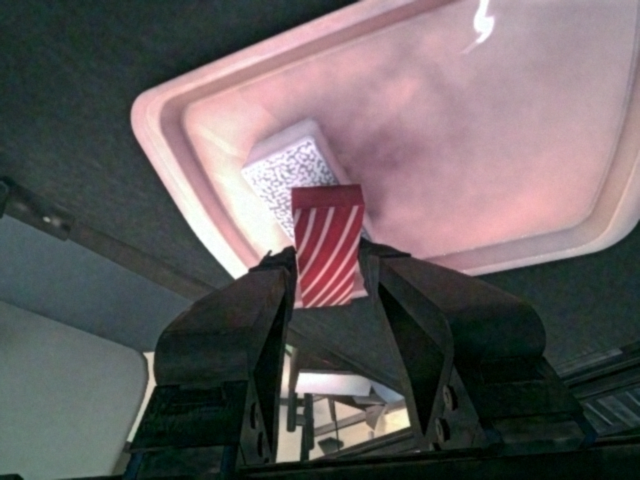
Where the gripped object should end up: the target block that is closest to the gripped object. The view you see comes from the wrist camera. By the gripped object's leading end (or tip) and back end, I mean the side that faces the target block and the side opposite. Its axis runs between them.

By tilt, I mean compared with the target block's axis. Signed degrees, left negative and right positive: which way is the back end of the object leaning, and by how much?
+6°
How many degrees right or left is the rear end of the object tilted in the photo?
6° right.
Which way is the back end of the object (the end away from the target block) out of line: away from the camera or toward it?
Away from the camera
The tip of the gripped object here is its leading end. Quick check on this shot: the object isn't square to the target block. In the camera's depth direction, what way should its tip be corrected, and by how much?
Away from the camera, 12°
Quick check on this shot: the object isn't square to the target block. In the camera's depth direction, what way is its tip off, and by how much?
Toward the camera, 12°
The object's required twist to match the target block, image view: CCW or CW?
CCW
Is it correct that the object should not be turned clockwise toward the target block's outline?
Yes
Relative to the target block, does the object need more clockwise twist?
No.
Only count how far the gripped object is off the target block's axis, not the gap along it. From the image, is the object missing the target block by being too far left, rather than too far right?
No
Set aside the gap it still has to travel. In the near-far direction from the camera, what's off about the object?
It's too far from the camera.
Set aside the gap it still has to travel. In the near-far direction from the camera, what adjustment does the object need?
Move it nearer the camera.
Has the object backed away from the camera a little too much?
Yes
